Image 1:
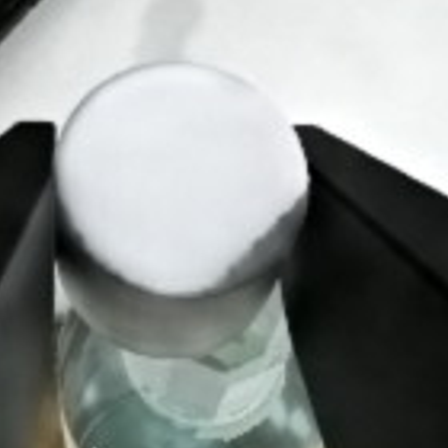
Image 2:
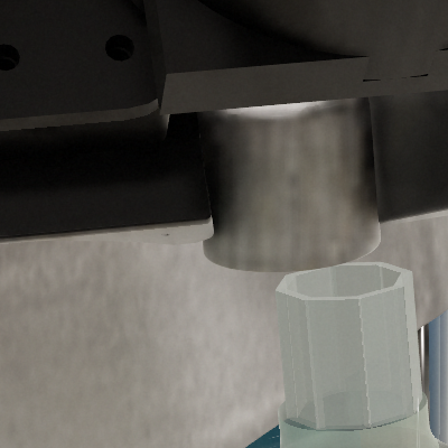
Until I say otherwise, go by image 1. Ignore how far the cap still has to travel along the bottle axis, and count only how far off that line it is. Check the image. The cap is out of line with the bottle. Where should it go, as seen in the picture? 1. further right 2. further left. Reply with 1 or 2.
1
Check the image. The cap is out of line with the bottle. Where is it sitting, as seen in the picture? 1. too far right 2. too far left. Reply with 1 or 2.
2
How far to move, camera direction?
2.5 mm toward the camera.
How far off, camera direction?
2.5 mm too far from the camera.
